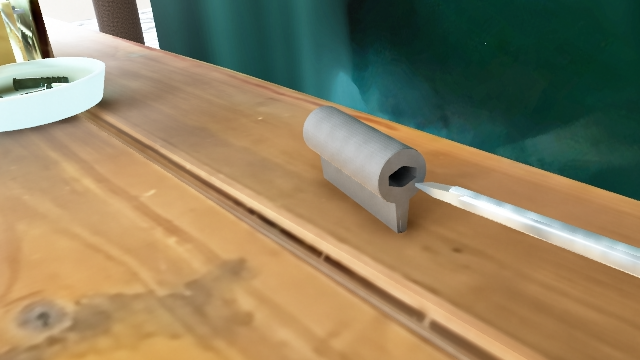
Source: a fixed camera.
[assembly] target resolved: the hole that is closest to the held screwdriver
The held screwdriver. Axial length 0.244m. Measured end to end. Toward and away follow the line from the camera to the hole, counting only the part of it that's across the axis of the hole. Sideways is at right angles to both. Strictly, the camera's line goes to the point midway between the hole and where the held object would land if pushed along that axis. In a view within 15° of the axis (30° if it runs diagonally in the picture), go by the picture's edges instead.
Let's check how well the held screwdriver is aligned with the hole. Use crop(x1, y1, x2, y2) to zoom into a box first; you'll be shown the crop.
crop(370, 120, 490, 240)
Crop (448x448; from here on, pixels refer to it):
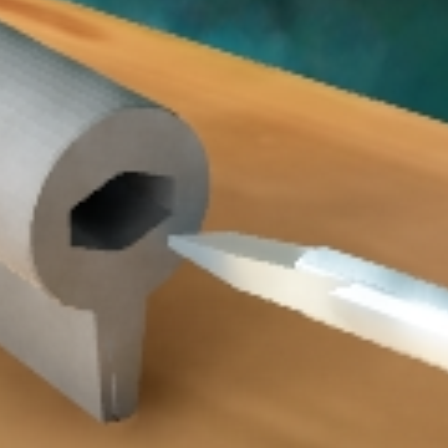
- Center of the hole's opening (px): x=122, y=211
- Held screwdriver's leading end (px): x=199, y=238
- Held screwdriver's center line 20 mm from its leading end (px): x=346, y=292
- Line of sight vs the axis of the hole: 43°

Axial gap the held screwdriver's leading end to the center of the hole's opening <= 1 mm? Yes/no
Yes
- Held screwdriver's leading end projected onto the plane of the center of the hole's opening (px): x=197, y=237
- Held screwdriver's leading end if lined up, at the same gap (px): x=124, y=212

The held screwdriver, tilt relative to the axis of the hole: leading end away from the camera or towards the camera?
Away

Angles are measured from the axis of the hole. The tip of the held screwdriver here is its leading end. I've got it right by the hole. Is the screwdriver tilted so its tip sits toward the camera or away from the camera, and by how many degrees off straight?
Tip away from the camera, 6°

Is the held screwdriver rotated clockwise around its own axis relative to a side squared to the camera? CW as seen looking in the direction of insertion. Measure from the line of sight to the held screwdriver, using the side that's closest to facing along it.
No

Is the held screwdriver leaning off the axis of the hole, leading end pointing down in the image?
Yes

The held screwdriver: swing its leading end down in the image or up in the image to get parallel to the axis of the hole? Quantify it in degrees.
7° up

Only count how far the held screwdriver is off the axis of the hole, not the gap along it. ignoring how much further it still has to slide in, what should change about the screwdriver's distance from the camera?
make it closer

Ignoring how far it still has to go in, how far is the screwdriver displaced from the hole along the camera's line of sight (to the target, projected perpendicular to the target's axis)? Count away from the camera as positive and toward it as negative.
+9.7 mm
